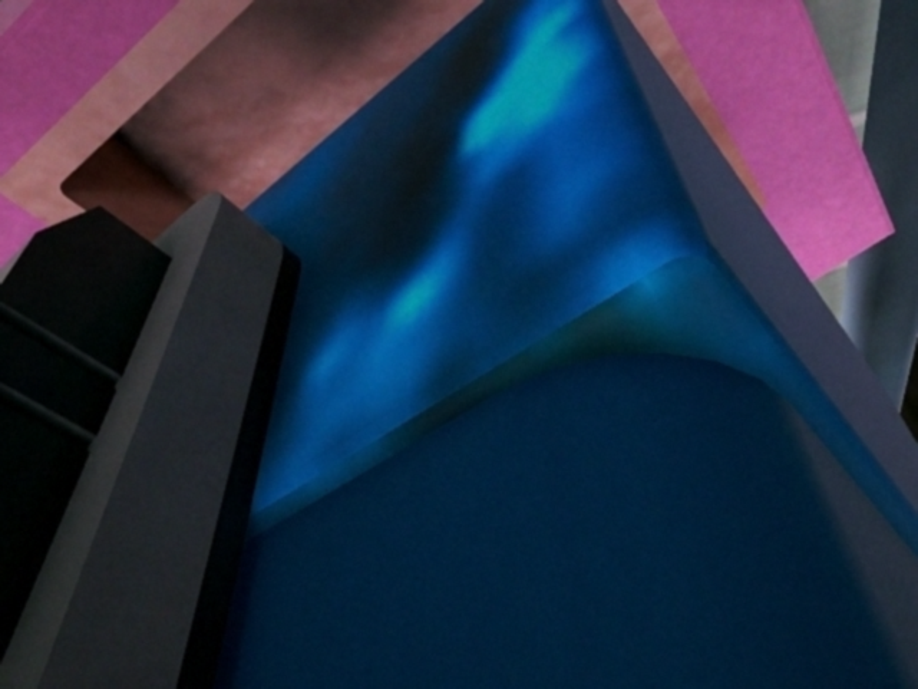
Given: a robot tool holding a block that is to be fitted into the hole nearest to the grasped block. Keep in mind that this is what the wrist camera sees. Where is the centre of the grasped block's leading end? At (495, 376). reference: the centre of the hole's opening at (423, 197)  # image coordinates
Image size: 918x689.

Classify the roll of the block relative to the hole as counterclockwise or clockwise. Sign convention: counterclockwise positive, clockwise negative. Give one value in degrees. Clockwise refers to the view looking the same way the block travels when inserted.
3

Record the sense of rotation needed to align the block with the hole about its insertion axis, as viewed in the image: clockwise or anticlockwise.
clockwise

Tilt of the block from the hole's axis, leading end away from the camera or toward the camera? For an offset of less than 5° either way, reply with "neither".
neither

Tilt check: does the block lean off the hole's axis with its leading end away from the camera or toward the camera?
away

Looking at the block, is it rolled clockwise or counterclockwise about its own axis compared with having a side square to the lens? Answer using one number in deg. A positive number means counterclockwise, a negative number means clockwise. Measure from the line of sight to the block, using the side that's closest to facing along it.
35
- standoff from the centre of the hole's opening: 34.1 mm
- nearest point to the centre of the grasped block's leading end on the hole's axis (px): (470, 371)
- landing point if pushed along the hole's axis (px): (443, 203)
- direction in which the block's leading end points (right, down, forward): [-0.02, -0.67, 0.74]

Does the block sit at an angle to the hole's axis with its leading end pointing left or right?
right

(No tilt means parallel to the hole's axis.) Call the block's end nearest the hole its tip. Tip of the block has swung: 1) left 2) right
2
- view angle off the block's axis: 45°
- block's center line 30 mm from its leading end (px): (515, 639)
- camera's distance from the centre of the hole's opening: 11.0 cm
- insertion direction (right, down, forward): [-0.18, -0.68, 0.71]

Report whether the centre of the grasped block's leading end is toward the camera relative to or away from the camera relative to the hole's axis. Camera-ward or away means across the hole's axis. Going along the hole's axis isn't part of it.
away

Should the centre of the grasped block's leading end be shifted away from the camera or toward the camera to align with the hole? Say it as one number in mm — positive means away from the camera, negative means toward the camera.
-1.8
